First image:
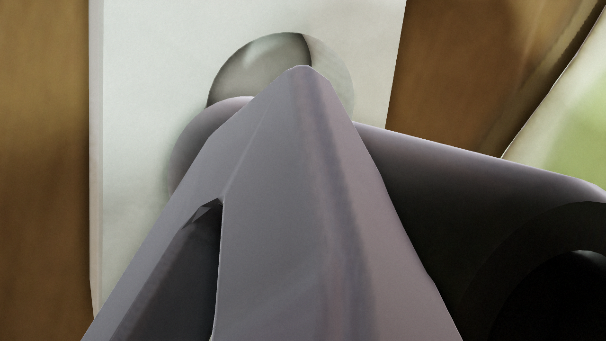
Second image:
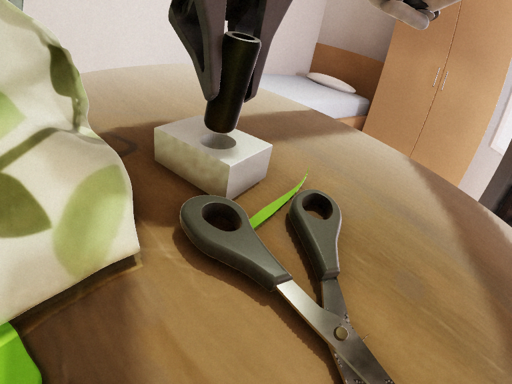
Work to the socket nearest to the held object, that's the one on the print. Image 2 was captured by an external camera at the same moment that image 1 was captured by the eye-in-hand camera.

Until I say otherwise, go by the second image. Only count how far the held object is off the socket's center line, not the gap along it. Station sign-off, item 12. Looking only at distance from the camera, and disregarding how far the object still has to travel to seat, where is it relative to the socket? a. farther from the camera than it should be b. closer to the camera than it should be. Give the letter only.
a
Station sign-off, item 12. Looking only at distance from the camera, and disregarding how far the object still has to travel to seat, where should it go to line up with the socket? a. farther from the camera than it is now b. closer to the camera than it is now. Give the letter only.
b
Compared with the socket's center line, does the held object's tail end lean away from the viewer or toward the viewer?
Toward
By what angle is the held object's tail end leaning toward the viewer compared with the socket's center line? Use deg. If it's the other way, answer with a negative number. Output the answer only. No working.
11.9
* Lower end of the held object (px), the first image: (238, 171)
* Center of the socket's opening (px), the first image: (282, 109)
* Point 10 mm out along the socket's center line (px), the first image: (306, 134)
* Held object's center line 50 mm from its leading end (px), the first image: (510, 320)
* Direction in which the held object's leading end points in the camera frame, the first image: [-0.43, -0.19, 0.88]
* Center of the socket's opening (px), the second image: (217, 140)
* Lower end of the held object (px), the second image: (219, 124)
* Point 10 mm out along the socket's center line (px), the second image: (219, 124)
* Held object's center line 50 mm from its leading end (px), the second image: (240, 44)
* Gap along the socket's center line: 6.6 mm
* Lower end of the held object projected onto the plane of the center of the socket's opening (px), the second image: (218, 134)
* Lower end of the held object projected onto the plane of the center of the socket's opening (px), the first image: (226, 152)
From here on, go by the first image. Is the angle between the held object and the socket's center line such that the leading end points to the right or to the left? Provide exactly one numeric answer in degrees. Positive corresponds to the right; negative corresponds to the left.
-7.1
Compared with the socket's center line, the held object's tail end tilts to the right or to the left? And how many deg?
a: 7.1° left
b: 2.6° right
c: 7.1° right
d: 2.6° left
c
